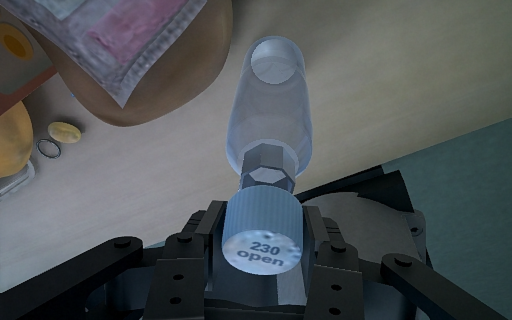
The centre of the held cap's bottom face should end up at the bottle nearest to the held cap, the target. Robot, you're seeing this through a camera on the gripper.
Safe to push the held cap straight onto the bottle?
No. Swing the held cap's back end 6 deg to the near side, pivoting on its leading end. Move the held cap 2.0 mm to the far side. Then guide it straight on.

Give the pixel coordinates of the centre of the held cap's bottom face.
(264, 211)

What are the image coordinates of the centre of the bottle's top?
(266, 187)

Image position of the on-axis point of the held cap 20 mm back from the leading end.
(261, 249)

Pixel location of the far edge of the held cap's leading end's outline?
(263, 234)

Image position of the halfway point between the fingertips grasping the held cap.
(263, 229)

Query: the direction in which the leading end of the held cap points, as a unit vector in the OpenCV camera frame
[0.07, -0.66, 0.75]

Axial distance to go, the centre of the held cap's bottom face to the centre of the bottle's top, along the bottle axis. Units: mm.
18.1 mm

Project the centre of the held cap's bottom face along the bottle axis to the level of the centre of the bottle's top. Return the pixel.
(266, 184)

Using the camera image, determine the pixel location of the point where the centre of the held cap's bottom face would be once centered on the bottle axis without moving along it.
(264, 214)

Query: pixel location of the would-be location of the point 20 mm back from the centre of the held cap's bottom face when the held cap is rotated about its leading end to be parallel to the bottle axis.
(262, 246)

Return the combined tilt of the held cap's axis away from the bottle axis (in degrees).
6 deg
